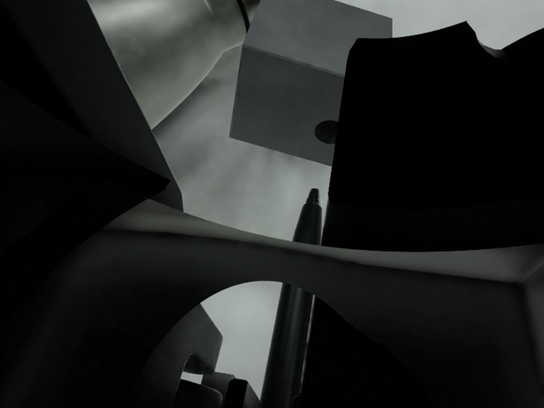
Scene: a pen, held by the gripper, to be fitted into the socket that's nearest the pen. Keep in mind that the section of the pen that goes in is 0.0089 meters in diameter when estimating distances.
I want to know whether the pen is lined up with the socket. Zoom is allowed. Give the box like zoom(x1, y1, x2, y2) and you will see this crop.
zoom(230, 120, 410, 300)
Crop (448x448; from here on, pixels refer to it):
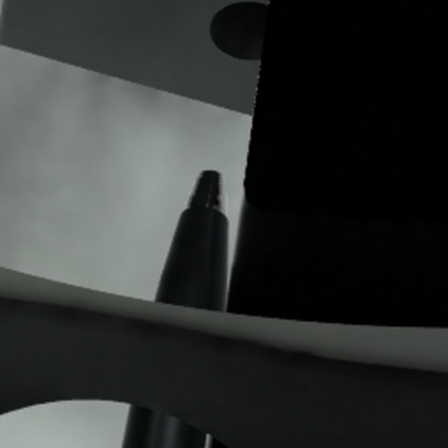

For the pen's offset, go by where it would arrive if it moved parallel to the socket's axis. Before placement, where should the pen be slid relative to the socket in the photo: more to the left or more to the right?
It should be slid more to the right.

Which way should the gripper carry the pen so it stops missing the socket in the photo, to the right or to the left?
It should carry it to the right.

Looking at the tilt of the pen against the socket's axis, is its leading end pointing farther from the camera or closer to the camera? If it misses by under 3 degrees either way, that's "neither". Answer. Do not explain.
neither

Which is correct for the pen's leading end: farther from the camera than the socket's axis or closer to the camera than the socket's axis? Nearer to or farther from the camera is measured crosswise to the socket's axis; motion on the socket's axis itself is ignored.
Farther
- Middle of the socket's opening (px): (249, 32)
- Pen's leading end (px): (211, 176)
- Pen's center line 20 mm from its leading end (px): (187, 317)
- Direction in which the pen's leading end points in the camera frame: [0.20, -0.80, 0.57]
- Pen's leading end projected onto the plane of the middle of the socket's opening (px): (230, 53)
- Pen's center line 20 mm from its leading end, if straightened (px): (189, 320)
